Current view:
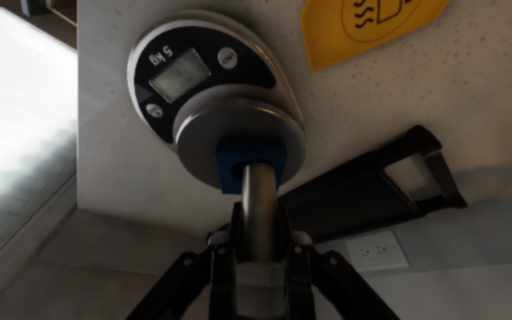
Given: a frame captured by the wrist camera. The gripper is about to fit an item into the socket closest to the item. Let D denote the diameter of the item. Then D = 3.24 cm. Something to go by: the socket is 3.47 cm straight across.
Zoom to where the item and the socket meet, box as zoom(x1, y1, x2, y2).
zoom(180, 130, 350, 300)
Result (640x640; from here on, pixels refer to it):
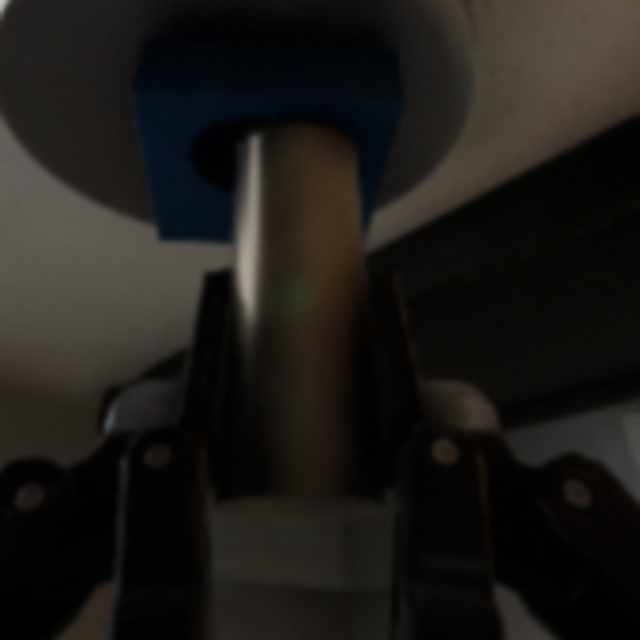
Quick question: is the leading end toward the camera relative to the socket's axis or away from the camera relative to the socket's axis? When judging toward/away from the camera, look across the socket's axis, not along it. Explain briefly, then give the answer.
Leading end at (296, 155), socket at (252, 159)
Gap along the axis ≈ 1.5 mm
Pushed straight in, it lands at (296, 151)
Its miss has a component of 10.1 px toward the camera
Scale that way ≈ 2.28 px/mm
Offset = 10.1 / 2.28 = 4.4 mm
Final answer: Toward
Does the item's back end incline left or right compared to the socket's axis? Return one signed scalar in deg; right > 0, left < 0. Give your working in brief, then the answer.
Leading end at (296, 155)
50 mm back along its center line: (298, 340)
If it were straight, that would be at (295, 337)
The difference has a component of 3.5 px right
At about 4.62 px/mm, that's 3.5 / 4.62 = 0.8 mm
Its back end leans asin(0.8 / 50) = 1° that way, so its leading end points left
Final answer: 1
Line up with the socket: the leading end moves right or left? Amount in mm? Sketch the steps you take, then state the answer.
Leading end at (296, 155), socket at (252, 159)
Gap along the axis ≈ 1.5 mm
Pushed straight in, it lands at (296, 151)
Its miss has a component of 44.1 px right
Scale that way ≈ 3.64 px/mm
Offset = 44.1 / 3.64 = 12.1 mm
Final answer: 12.1 mm left
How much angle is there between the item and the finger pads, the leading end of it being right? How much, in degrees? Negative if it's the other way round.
0
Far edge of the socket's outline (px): (252, 195)
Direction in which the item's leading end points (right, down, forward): [0.00, -0.76, 0.65]
